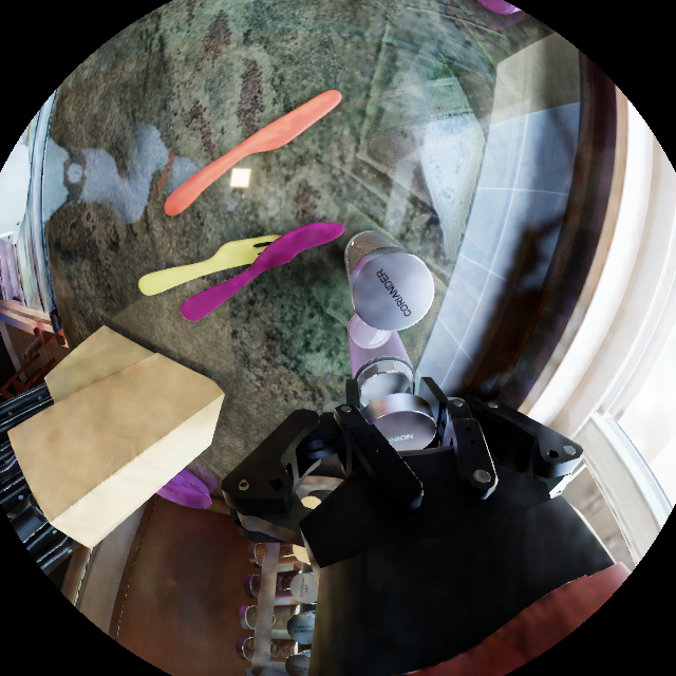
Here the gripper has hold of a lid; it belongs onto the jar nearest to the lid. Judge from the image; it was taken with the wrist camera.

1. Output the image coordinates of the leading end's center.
(394, 420)

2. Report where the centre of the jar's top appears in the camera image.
(387, 393)

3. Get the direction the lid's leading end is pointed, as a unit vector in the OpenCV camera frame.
[0.00, -0.51, 0.86]

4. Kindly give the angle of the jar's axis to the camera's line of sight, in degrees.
44°

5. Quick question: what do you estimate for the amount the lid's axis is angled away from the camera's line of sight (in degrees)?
51°

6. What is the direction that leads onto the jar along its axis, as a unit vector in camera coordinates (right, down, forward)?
[-0.02, -0.50, 0.87]

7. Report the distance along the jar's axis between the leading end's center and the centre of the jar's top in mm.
25.8 mm

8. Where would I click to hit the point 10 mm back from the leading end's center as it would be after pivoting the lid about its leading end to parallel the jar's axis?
(397, 434)

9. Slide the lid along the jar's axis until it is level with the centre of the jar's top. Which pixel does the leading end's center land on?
(387, 391)

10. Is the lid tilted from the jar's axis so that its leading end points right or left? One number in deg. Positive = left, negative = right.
-1
